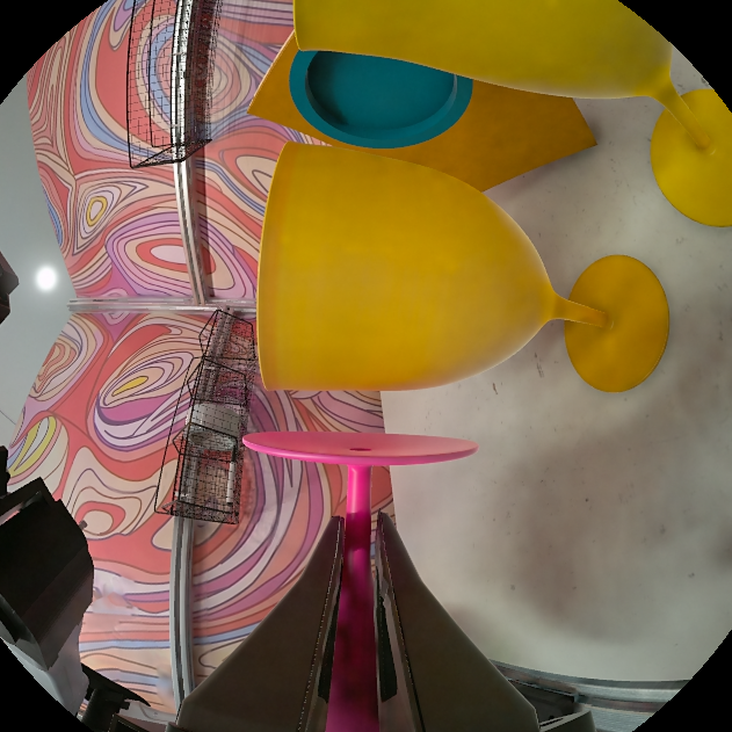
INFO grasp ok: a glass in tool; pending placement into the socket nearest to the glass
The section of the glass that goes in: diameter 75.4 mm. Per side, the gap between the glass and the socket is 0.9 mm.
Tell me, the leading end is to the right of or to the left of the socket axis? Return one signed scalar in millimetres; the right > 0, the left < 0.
-4
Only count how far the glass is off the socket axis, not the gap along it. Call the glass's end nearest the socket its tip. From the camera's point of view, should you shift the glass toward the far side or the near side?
The near side
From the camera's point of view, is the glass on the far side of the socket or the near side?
The far side
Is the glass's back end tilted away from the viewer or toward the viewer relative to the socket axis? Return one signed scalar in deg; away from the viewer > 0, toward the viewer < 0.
-1
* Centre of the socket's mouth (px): (381, 89)
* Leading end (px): (361, 439)
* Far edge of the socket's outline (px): (379, 139)
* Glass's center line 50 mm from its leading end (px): (356, 575)
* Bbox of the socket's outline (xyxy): [304, 27, 457, 139]
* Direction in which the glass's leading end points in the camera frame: [0.03, -0.99, 0.13]
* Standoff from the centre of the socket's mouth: 165 mm
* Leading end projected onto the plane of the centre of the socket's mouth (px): (372, 98)
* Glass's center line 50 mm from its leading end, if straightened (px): (356, 574)
